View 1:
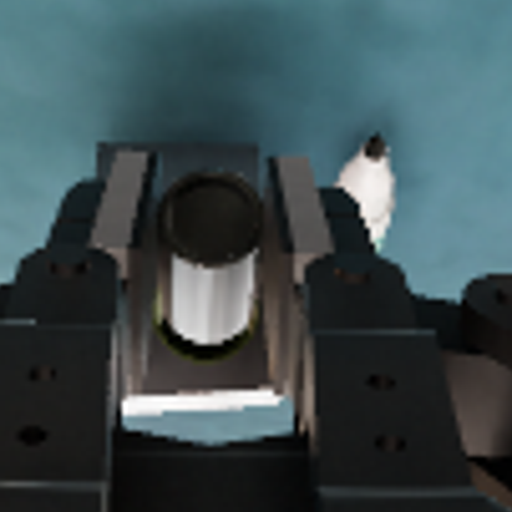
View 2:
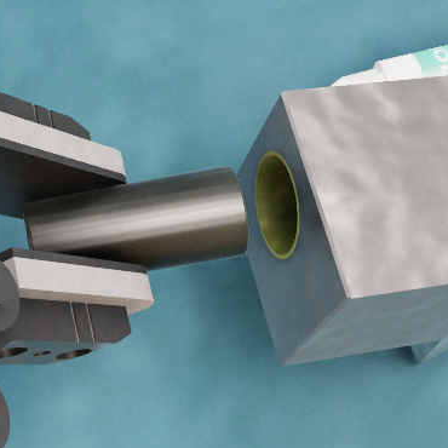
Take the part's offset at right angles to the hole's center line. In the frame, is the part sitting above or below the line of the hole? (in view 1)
Above

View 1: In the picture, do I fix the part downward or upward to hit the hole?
Fix it downward in the picture.

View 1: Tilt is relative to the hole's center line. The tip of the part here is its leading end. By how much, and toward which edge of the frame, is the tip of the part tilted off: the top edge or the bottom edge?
7.2° toward the bottom edge

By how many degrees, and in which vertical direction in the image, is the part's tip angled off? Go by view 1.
7.2° down
